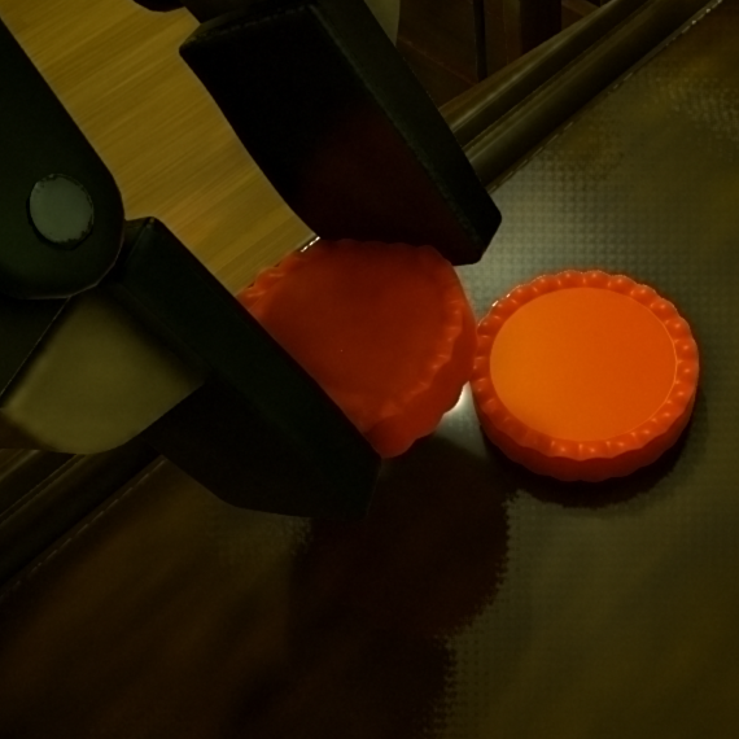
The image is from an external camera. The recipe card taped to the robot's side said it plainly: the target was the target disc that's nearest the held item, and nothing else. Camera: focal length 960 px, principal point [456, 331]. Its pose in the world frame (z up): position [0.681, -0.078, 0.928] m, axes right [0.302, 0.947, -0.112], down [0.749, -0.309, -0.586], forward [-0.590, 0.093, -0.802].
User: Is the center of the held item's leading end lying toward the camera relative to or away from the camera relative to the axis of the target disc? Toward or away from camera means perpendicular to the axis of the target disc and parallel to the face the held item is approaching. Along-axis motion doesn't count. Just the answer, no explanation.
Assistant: Toward

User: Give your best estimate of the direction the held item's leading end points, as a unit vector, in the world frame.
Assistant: [0.12, 0.13, -0.98]

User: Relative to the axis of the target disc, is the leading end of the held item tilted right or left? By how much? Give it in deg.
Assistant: Right, 9°

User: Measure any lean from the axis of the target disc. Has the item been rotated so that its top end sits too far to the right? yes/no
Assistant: no

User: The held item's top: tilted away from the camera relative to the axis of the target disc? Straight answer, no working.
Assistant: Yes

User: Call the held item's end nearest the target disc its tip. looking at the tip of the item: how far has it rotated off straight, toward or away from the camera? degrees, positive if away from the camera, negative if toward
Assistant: -5°

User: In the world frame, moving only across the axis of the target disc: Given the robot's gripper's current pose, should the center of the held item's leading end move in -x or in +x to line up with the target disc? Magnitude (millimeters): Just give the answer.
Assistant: -x, 1 mm
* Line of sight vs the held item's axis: 44°

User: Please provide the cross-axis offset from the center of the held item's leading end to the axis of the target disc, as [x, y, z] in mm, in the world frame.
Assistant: [-1.2, 30.0, 0.0]
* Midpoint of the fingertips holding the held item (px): [371, 360]
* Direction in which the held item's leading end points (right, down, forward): [0.27, 0.62, 0.73]
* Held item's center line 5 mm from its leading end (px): [337, 338]
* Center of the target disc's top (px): [581, 357]
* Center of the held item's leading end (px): [352, 364]
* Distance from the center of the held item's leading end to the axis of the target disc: 30 mm
